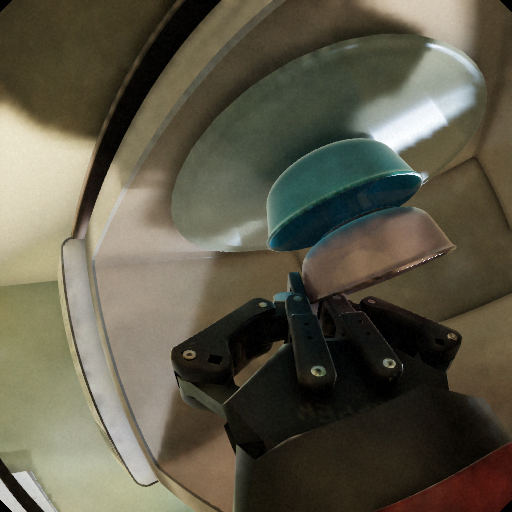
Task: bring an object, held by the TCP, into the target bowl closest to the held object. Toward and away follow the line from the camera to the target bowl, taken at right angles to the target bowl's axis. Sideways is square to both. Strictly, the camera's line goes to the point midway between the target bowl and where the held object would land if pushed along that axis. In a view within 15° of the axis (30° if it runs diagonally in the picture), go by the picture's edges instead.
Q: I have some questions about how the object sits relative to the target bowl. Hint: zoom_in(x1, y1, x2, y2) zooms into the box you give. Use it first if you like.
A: zoom_in(212, 80, 512, 380)
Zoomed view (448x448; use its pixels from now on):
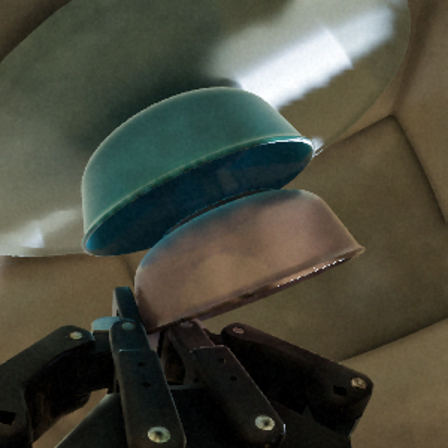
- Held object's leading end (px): (221, 221)
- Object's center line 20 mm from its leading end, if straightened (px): (237, 259)
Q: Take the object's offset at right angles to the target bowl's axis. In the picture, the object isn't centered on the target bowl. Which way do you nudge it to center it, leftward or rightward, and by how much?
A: Leftward, 5.4 mm
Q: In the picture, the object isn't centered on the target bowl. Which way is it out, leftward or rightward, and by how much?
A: Rightward, 5.4 mm
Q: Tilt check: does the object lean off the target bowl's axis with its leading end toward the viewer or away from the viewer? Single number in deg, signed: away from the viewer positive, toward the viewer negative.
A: +5
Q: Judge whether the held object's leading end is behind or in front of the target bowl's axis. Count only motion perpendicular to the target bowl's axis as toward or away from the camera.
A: Behind
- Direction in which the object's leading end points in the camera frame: [-0.27, -0.92, 0.28]
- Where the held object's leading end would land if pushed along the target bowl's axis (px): (215, 207)
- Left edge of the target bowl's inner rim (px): (97, 255)
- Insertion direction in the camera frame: [-0.32, -0.92, 0.22]
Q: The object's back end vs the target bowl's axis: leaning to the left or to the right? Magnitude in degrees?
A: 1° left
